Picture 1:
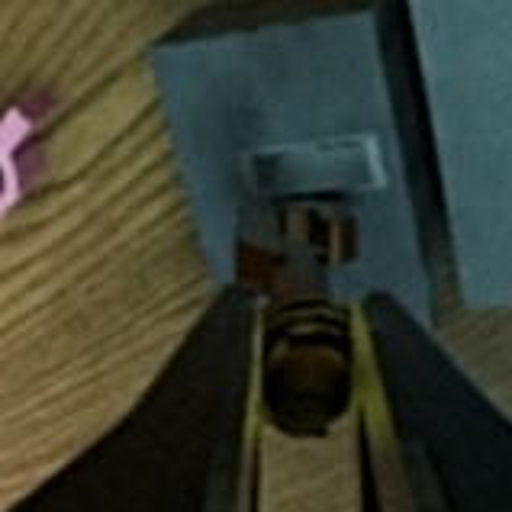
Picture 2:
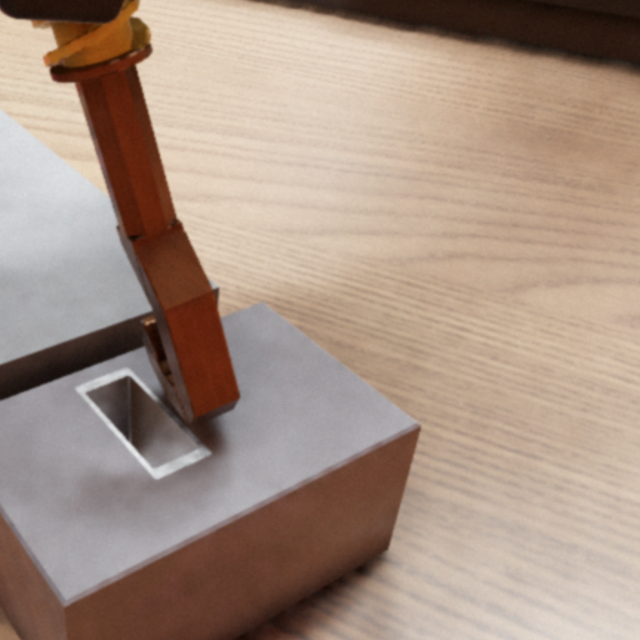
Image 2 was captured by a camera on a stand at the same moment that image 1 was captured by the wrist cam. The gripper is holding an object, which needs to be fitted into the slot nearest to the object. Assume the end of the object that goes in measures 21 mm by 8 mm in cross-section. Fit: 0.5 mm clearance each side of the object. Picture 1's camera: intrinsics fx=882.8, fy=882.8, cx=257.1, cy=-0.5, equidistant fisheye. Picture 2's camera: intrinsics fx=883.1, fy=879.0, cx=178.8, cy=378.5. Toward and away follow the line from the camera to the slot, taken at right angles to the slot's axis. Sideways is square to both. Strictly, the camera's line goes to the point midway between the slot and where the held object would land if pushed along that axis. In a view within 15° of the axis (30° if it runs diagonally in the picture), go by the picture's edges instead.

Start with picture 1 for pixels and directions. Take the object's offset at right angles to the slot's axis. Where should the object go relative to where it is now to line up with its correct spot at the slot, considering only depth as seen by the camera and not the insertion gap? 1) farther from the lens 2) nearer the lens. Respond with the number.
2
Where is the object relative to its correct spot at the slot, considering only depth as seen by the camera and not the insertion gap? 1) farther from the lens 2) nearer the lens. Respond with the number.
1
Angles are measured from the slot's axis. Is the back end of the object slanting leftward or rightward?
It slants rightward.
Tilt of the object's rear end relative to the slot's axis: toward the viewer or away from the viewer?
toward
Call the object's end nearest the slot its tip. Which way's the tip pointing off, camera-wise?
Away from the camera.
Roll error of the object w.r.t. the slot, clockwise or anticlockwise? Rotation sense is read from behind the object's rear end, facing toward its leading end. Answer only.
clockwise
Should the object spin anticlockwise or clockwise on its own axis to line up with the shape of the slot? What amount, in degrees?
11° anticlockwise
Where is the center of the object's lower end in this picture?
(296, 220)
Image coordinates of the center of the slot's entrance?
(311, 169)
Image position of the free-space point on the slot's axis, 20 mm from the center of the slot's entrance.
(289, 218)
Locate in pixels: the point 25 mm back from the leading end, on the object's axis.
(299, 262)
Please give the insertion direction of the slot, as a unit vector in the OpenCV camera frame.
[0.24, -0.23, 0.94]
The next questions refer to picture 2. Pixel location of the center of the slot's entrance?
(140, 419)
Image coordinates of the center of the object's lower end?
(200, 403)
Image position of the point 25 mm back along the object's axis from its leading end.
(161, 271)
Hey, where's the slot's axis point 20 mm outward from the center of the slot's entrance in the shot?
(140, 322)
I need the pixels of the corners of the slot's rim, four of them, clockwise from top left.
(84, 392), (129, 375), (200, 448), (153, 469)
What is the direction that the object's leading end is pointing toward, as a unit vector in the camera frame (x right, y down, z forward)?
[0.24, 0.82, 0.52]
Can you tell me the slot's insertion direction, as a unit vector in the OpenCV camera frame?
[-0.02, 0.77, 0.64]
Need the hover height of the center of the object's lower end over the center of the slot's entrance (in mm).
2.5
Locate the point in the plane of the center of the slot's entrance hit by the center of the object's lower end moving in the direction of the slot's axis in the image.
(199, 415)
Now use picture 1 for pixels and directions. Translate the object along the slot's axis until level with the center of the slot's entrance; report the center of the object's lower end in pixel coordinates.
(299, 214)
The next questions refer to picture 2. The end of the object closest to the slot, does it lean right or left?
It leans right.
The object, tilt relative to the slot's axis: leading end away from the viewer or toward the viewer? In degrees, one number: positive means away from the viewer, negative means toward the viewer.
-7
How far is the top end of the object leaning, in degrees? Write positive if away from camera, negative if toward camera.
+7°
